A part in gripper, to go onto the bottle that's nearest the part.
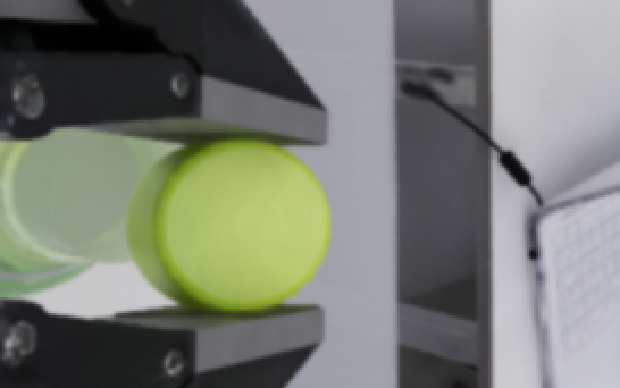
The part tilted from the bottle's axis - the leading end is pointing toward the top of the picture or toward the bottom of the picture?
down
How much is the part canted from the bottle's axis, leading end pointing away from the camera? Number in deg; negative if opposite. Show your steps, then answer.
If it were straight, the part would be seen about 37° from end-on
It's seen about 22° from end-on
Its rear end leans 37 - 22 = 15° nearer to the camera, so its leading end points further from the camera
So: 15
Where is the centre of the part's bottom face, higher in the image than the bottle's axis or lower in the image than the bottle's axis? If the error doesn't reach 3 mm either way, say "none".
none
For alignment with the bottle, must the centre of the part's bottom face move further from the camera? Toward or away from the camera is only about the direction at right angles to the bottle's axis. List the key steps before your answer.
Leading end at (220, 225), bottle at (125, 194)
Gap along the axis ≈ 19.0 mm
Pushed straight on, it lands at (154, 209)
Its miss has a component of 32.0 px further from the camera
Scale that way ≈ 5.3 px/mm
Offset = 32.0 / 5.3 = 6.0 mm
So: no
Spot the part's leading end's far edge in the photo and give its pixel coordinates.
(301, 241)
